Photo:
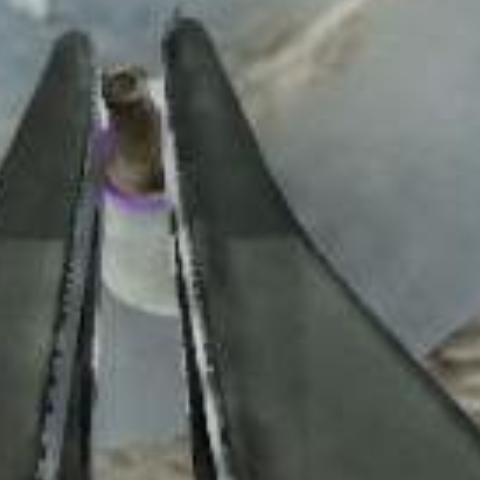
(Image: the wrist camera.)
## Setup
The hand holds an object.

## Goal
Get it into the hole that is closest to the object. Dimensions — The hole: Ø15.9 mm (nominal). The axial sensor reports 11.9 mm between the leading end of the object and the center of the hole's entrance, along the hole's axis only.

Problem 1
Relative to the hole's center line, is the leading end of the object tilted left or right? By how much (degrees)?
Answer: 0°
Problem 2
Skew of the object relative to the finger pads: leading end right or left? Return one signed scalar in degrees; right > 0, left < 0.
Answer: 6
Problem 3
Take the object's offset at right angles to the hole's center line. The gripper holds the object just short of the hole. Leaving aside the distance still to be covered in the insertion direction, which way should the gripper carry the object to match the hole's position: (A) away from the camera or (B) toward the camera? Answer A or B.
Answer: A
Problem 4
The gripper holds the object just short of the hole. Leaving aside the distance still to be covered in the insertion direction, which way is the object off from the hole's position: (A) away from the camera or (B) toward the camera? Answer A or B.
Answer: B
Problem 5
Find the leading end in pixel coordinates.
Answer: [147, 167]
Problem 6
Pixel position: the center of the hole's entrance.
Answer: [145, 155]
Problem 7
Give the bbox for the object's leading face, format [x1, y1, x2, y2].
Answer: [109, 135, 185, 200]
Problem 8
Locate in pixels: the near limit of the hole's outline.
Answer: [159, 201]
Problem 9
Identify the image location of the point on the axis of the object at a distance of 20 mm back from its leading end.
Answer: [125, 91]
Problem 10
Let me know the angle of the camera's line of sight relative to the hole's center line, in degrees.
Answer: 28°
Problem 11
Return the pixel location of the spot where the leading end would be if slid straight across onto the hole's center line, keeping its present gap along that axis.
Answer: [134, 117]
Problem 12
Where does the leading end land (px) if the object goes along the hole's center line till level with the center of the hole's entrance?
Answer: [158, 203]
